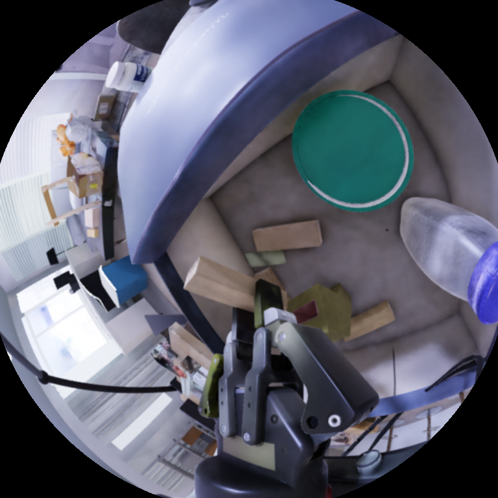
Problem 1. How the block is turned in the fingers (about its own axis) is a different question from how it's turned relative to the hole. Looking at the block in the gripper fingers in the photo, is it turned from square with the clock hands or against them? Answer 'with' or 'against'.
with
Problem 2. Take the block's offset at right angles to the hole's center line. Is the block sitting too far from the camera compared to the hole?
Yes
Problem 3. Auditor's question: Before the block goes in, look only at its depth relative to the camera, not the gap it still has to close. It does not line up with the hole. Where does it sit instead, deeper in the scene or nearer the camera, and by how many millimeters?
Deeper in the scene, 4.9 mm
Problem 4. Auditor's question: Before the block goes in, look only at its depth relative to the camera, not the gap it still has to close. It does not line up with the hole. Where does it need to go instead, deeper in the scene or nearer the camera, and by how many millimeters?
Nearer the camera, 4.9 mm
